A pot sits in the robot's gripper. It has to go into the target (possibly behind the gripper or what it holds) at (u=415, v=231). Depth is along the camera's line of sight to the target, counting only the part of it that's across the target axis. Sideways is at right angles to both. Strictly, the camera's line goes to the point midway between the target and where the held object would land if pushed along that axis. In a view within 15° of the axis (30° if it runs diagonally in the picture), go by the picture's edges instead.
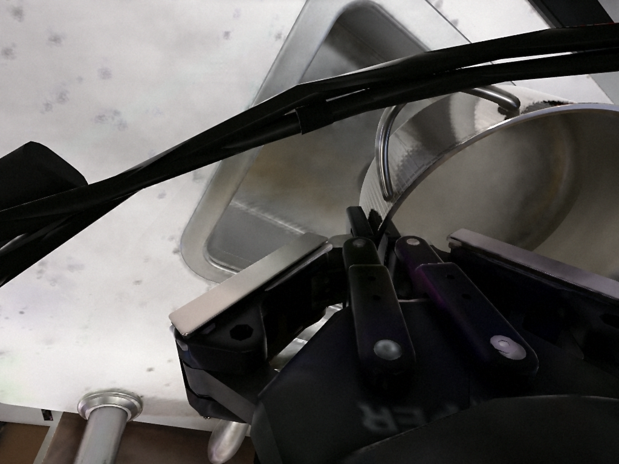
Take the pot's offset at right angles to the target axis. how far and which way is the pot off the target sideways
34.4 mm right

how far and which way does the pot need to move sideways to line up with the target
34.4 mm left

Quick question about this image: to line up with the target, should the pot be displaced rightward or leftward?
It should be displaced leftward.

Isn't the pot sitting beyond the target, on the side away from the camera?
No

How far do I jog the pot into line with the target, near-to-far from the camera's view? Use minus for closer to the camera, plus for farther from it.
+13.4 mm

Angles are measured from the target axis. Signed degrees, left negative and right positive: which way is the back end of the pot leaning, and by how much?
-5°

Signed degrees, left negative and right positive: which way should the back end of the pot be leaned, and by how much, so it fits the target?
+5°

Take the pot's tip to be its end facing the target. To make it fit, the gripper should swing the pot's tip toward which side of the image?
Left
